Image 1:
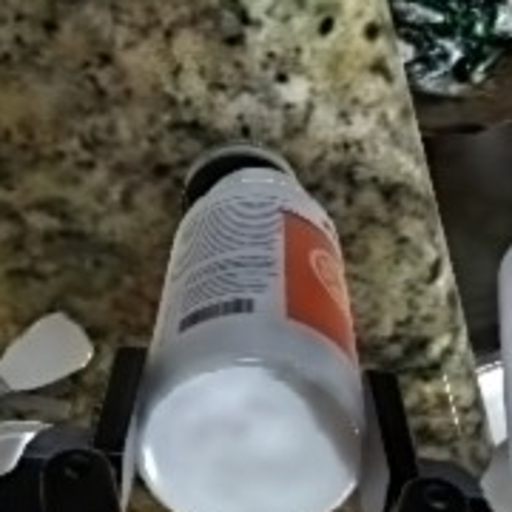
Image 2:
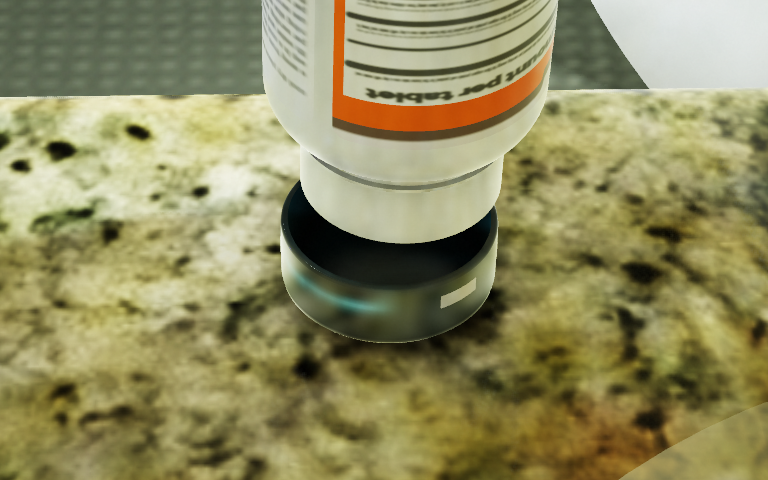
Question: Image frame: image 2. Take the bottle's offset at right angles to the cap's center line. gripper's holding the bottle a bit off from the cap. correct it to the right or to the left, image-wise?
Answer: to the left

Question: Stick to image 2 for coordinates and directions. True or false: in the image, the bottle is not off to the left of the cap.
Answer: True

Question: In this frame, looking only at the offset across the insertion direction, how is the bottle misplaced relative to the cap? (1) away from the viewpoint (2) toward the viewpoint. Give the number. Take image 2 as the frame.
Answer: 1

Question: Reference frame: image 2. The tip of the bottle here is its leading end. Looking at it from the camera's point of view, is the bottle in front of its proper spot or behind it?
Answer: behind
